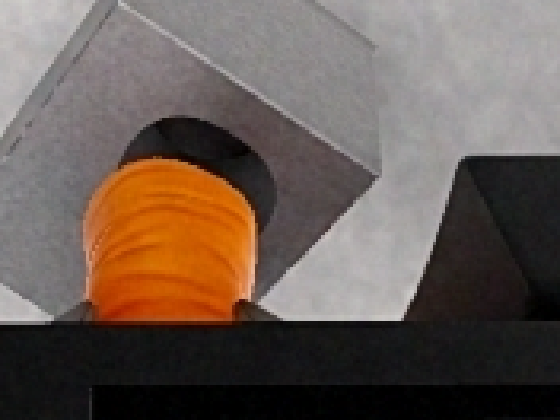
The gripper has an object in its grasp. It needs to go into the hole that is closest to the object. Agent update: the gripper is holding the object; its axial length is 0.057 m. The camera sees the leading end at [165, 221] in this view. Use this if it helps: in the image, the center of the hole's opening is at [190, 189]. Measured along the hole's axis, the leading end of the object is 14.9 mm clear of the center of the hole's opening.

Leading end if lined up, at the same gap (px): [179, 240]
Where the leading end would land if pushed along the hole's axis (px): [177, 171]
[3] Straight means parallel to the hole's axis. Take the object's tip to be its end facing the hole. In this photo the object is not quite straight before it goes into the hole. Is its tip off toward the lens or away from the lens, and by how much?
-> Toward the lens, 4.1°
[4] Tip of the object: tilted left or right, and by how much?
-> Left by 10.1°
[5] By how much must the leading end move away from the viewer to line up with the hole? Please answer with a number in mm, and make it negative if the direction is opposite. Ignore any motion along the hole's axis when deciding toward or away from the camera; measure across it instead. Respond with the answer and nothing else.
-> 3.3
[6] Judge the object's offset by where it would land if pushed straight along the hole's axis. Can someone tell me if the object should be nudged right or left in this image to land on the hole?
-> It should be nudged right.
